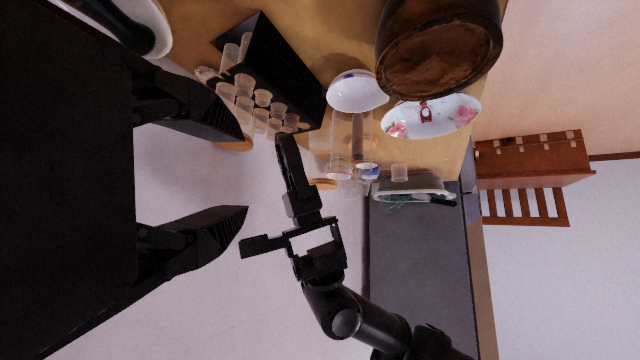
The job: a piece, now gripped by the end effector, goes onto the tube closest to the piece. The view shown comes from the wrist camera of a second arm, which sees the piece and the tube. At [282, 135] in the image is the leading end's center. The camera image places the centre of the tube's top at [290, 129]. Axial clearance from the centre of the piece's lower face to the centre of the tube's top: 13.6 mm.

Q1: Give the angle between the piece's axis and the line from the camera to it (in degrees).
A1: 67.2 degrees

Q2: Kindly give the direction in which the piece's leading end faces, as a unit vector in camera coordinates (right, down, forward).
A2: [0.00, -0.98, 0.20]

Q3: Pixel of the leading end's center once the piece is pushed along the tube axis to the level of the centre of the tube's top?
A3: [283, 128]

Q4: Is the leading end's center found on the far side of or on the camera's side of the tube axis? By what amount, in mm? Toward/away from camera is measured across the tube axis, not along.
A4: Hard to tell from this view: somewhere between 15.0 mm to the camera's side and 3.0 mm to the far side. A closer look or another angle would help.

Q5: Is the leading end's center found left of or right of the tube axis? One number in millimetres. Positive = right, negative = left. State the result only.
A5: -14.2

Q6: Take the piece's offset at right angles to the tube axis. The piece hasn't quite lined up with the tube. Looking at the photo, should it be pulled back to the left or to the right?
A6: It should be pulled back to the right.

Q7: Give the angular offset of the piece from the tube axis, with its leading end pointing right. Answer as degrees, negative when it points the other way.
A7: -3.2

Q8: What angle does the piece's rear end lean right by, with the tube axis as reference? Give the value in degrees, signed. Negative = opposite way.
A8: 3.2
